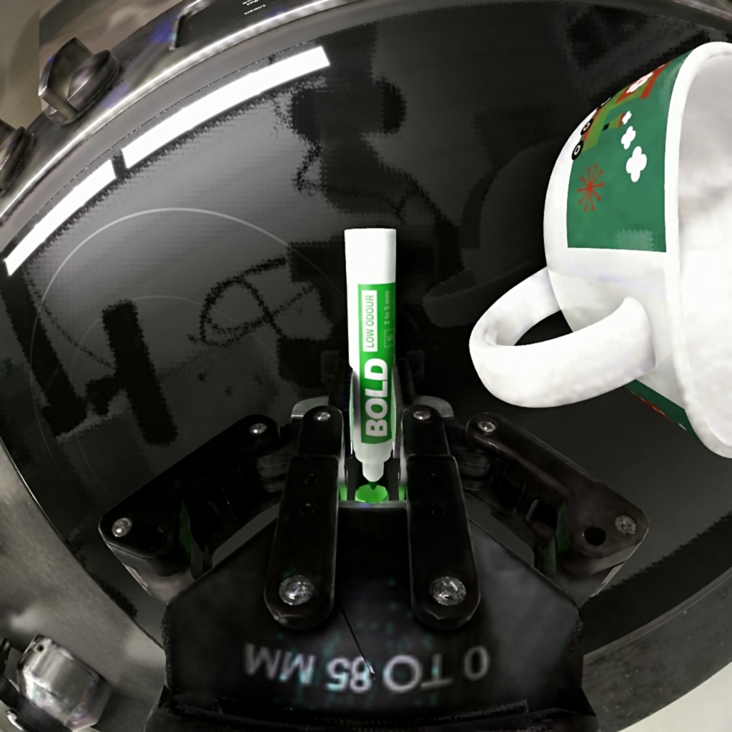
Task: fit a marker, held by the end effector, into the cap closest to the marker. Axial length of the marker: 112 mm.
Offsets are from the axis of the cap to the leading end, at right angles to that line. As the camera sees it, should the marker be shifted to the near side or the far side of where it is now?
the near side
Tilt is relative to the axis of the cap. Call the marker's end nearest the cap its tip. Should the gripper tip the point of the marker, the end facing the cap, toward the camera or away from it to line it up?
Toward the camera
